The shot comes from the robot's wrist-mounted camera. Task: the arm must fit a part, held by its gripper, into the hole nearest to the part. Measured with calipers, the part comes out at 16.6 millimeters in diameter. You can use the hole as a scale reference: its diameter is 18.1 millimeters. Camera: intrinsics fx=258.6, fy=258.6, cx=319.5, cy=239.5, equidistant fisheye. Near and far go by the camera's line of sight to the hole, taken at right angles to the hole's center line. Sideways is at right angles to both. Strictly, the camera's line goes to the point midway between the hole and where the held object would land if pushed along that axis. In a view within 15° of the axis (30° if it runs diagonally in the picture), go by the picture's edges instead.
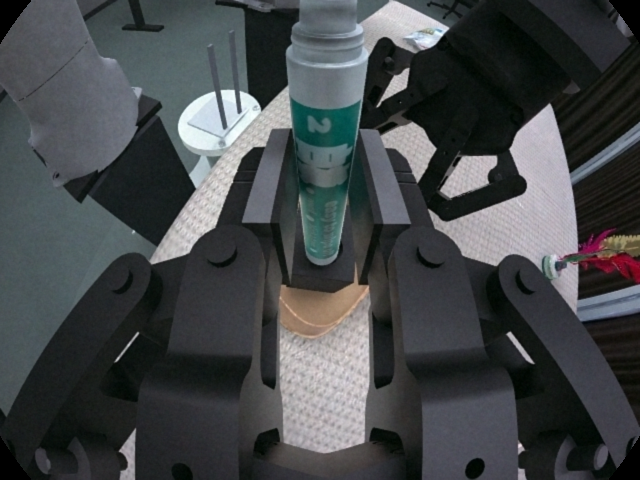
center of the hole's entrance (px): (326, 247)
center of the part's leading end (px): (321, 250)
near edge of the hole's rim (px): (318, 261)
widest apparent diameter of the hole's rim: 34 px
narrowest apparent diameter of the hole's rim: 32 px
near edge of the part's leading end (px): (313, 263)
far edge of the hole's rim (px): (334, 234)
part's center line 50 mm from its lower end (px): (323, 195)
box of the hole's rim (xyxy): [309, 231, 343, 264]
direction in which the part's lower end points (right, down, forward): [0.00, 0.41, 0.91]
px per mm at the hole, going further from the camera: 1.8
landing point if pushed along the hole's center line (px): (320, 252)
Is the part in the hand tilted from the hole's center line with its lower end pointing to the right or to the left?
right
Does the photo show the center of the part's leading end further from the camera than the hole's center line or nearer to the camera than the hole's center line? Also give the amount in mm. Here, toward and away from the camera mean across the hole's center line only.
nearer, 4.3 mm
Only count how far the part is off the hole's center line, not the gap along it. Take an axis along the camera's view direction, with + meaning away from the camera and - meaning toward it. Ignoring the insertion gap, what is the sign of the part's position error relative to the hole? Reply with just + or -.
-
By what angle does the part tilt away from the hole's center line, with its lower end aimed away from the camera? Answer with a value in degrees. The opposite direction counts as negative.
-1
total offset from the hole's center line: 4.5 mm
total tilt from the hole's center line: 10°
